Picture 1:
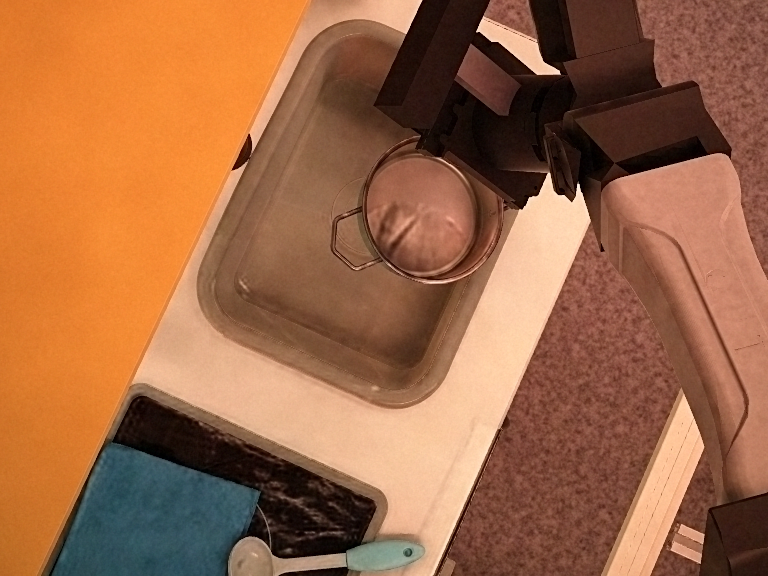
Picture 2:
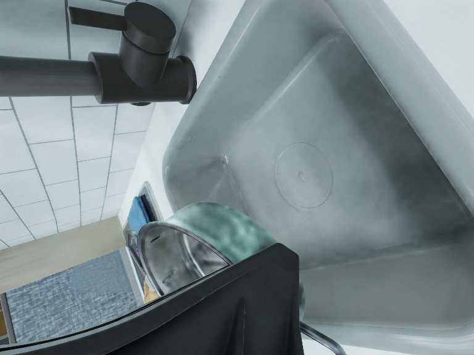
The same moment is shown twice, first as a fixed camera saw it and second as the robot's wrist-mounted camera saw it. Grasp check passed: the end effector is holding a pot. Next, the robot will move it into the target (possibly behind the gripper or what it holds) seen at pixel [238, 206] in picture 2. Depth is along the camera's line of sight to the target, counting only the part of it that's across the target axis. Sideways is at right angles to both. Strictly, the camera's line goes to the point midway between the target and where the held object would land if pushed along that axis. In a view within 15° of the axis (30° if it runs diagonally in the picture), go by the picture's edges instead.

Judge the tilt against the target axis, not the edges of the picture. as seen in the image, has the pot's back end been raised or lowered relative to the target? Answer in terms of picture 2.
it's been lowered.
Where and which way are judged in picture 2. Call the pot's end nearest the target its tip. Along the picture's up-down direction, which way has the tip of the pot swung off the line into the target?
Upward
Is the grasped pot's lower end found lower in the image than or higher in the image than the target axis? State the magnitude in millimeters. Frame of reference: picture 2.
lower, 31.6 mm
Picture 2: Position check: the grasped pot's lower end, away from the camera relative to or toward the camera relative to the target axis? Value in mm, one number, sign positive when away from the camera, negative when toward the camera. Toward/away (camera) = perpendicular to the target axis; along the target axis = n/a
-5.1
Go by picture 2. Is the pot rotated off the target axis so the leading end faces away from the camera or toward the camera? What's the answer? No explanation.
away
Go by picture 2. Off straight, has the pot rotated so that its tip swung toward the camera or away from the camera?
Away from the camera
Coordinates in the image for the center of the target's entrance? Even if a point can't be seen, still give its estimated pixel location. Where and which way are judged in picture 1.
[372, 208]
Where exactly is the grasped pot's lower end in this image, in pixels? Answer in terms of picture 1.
[418, 215]
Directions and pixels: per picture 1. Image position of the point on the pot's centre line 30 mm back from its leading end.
[433, 209]
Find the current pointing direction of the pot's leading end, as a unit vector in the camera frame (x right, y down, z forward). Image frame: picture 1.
[-0.31, 0.08, 0.95]
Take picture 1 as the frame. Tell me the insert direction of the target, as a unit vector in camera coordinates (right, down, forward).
[-0.01, 0.12, 0.99]
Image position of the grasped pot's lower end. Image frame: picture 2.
[235, 263]
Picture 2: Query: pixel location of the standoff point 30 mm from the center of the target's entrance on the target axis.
[202, 220]
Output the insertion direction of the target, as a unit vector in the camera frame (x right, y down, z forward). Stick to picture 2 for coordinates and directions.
[0.77, -0.22, 0.60]
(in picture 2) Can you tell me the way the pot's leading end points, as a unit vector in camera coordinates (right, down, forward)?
[0.57, -0.42, 0.70]
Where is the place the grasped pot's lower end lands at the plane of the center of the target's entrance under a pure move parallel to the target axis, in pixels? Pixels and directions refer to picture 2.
[262, 247]
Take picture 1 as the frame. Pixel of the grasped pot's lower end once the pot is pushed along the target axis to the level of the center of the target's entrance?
[417, 220]
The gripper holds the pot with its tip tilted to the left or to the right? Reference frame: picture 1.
The tip is tilted to the left.
